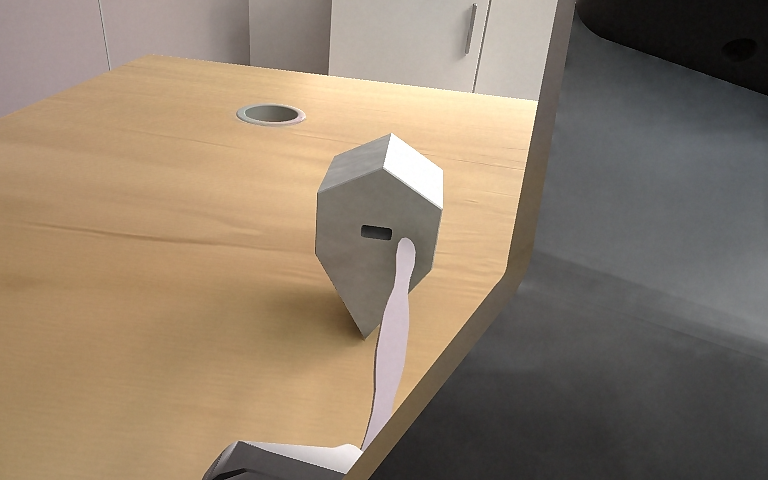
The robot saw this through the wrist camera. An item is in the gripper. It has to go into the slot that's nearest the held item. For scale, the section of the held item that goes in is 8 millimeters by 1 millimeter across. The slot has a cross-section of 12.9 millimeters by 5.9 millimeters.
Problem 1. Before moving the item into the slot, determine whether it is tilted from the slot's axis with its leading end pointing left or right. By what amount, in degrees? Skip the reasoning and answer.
1 degree right
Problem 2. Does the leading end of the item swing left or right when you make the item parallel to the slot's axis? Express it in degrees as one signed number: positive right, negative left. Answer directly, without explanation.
-1
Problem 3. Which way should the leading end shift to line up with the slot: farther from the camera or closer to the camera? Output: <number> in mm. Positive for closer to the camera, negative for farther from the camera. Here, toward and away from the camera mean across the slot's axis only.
-3
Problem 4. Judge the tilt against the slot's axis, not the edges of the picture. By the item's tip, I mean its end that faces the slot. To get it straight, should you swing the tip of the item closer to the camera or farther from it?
farther
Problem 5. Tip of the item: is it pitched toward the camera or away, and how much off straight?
Toward, 2°
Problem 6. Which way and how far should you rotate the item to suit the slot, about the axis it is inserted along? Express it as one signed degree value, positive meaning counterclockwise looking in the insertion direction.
+23°
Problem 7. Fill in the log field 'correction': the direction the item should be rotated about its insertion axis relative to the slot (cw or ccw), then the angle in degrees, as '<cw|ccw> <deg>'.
ccw 23
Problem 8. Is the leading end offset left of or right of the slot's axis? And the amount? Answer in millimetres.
13 mm right
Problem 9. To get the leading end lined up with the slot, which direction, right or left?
left
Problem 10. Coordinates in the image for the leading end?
(408, 239)
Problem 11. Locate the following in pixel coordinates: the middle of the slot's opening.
(376, 232)
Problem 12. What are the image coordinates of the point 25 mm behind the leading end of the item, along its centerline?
(402, 275)
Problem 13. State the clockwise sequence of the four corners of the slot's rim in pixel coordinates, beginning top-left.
(361, 224), (392, 228), (391, 240), (360, 236)
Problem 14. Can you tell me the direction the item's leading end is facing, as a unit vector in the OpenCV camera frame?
[0.12, -0.52, 0.84]
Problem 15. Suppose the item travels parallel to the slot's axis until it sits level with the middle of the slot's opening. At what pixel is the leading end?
(409, 231)
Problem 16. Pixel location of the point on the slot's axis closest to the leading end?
(374, 240)
